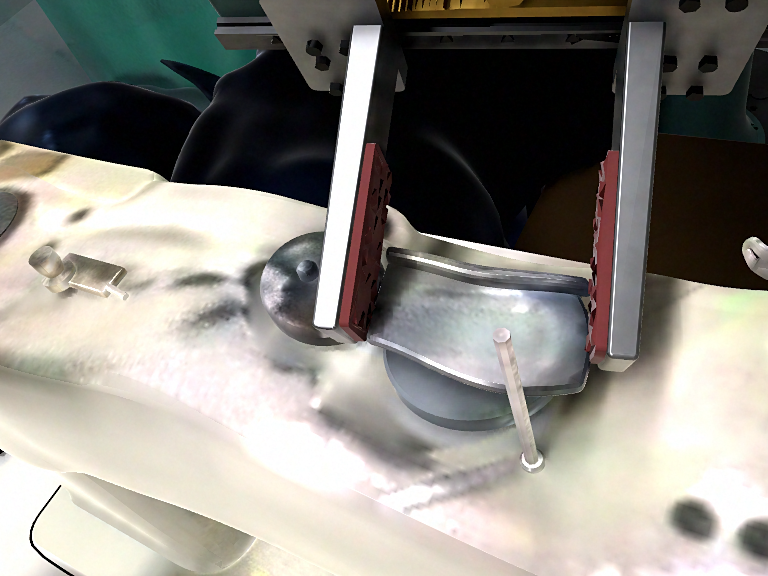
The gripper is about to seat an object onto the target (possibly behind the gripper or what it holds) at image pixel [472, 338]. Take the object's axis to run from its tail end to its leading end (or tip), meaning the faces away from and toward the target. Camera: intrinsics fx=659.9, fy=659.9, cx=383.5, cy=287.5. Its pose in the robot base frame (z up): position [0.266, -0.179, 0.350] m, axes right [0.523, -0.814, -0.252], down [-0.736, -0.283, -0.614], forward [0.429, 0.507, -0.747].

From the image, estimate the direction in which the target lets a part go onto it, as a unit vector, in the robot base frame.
[0.00, 0.00, -1.00]
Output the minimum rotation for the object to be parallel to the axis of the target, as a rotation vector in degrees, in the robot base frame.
[-4, -10, 0]
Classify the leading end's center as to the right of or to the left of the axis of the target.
Right
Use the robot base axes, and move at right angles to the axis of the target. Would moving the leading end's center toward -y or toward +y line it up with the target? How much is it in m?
0.0006 m +y
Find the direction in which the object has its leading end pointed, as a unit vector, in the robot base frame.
[-0.17, 0.07, -0.98]
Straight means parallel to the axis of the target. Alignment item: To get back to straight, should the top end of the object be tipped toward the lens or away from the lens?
The top end should be tipped 5° toward the lens.
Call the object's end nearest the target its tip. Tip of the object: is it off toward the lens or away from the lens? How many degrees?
Toward the lens, 5°
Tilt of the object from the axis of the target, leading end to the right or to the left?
Left
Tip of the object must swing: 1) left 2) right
2
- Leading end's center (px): (472, 325)
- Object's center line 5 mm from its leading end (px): (472, 310)
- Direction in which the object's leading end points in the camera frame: [0.11, 0.71, 0.70]
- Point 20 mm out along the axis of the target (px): (457, 282)
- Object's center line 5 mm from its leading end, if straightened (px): (469, 312)
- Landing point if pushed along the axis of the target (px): (476, 338)
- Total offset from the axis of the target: 0.0008 m
